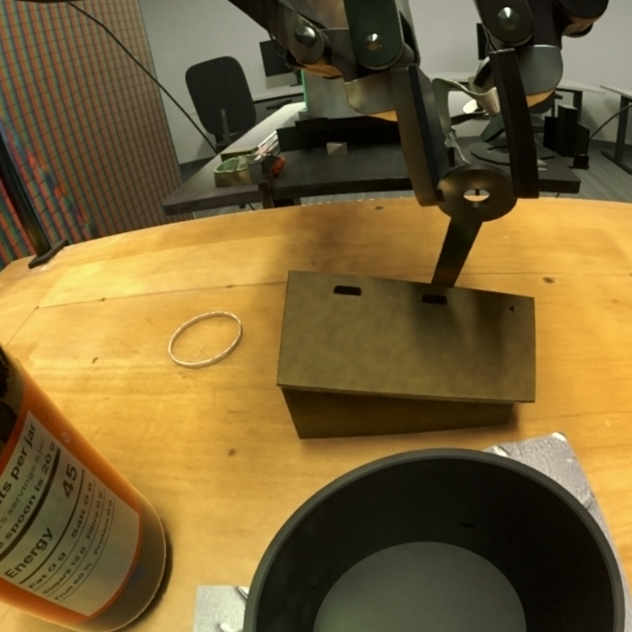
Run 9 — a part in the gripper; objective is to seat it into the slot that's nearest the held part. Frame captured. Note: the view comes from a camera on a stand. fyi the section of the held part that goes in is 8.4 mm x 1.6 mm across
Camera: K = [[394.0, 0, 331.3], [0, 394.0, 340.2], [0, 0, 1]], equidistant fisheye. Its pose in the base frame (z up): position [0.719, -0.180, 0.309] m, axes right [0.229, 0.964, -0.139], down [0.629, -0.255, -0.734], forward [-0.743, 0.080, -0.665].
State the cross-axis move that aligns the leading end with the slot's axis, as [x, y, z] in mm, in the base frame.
[1.8, -0.5, -1.5]
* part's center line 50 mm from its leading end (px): [480, 187]
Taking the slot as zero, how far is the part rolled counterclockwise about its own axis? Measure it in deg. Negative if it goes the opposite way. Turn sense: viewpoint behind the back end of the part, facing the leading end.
-6
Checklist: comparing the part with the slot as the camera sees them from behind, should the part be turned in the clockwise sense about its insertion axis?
No
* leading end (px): [441, 285]
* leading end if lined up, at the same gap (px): [442, 292]
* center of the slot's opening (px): [434, 299]
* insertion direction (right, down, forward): [-0.04, 0.17, 0.98]
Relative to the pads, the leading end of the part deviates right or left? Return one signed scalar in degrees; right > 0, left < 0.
-24
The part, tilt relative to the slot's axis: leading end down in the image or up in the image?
down
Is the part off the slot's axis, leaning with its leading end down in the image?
yes
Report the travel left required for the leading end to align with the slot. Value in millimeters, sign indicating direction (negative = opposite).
-0.1
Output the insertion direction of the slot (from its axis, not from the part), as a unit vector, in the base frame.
[-0.63, 0.00, -0.78]
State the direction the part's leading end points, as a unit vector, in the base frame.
[-0.45, 0.02, -0.89]
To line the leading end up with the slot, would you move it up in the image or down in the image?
down
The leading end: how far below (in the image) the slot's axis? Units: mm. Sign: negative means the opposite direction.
-2.4
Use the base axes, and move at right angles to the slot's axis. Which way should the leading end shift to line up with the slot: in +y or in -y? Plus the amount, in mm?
-y, 0.5 mm
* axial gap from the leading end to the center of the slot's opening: 9.6 mm
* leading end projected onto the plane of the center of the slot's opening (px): [433, 293]
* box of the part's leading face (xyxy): [430, 282, 452, 288]
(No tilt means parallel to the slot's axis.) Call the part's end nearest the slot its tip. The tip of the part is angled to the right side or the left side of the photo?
It is angled to the right side.
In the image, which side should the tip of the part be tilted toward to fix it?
Left
